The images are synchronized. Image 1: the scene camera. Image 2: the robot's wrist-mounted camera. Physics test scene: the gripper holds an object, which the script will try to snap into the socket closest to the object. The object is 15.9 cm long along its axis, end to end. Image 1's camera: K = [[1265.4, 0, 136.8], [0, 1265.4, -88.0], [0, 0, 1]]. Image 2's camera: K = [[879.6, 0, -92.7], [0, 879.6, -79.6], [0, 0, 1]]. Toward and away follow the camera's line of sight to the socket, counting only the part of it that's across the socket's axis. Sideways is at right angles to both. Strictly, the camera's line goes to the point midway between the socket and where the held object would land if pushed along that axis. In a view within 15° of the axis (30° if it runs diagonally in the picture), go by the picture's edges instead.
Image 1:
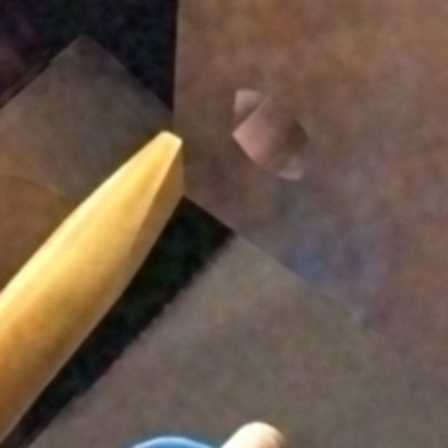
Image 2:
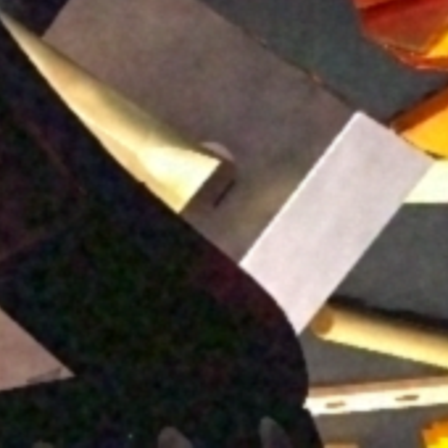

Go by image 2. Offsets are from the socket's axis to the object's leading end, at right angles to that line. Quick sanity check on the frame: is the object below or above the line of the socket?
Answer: Below

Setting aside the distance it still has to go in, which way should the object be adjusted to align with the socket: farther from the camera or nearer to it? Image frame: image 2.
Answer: Farther

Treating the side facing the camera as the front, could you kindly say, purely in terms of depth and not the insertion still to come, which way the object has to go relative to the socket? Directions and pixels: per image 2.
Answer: Toward the back

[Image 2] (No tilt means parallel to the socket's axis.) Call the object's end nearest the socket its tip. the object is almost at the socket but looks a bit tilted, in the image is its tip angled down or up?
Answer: its tip is angled down.
